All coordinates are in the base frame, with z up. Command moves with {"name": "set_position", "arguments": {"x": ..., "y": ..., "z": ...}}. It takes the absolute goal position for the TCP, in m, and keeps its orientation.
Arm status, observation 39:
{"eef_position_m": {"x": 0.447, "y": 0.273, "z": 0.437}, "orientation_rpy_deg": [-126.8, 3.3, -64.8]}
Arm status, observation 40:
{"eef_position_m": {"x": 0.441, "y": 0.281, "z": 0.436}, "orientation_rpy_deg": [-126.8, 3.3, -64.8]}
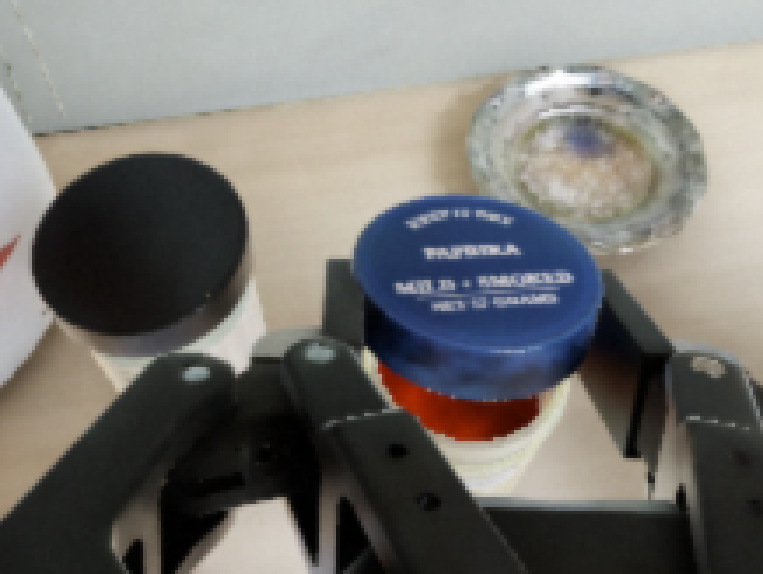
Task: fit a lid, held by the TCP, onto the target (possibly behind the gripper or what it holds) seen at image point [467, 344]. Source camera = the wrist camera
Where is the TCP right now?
{"x": 0.441, "y": 0.281, "z": 0.436}

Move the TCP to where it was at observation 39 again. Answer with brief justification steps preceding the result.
Now at {"x": 0.441, "y": 0.281, "z": 0.436}
Move by {"x": 0.006, "y": -0.008, "z": 0.001}
x: 0.441 + 0.006 = 0.447
y: 0.281 - 0.008 = 0.273
z: 0.436 + 0.001 = 0.437
Final answer: {"name": "set_position", "arguments": {"x": 0.447, "y": 0.273, "z": 0.437}}

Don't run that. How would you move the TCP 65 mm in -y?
{"name": "set_position", "arguments": {"x": 0.441, "y": 0.216, "z": 0.436}}
